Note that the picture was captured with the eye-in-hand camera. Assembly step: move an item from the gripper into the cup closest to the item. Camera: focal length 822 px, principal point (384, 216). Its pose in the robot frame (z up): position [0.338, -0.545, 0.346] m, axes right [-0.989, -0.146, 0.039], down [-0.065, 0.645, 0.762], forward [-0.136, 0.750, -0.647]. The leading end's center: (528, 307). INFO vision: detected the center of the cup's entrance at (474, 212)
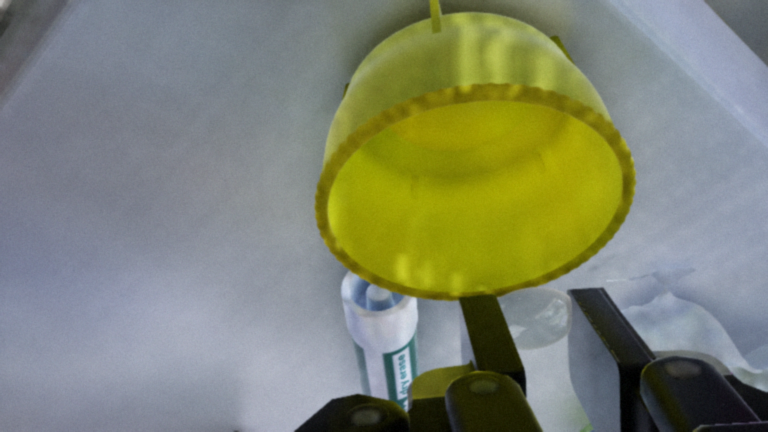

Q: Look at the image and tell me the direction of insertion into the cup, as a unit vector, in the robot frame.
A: [0.00, 0.00, -1.00]
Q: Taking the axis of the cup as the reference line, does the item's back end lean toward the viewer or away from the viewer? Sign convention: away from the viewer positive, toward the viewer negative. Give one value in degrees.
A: 4
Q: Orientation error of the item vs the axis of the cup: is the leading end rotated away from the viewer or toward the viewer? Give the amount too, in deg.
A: 4° toward
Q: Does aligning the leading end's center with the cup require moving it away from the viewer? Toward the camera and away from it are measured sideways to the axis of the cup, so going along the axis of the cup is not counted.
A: No
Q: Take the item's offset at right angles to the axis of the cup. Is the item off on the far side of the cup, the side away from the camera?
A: Yes
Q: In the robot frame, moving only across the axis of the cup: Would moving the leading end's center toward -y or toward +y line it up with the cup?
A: -y
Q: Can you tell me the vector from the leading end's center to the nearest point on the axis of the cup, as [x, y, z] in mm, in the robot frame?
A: [17.0, -25.1, 0.0]
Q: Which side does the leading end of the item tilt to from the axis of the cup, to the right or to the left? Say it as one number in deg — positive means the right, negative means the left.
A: -1
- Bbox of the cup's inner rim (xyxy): [328, 102, 622, 295]
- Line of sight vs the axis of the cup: 50°
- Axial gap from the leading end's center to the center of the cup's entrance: 3.1 mm
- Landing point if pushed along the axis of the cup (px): (526, 294)
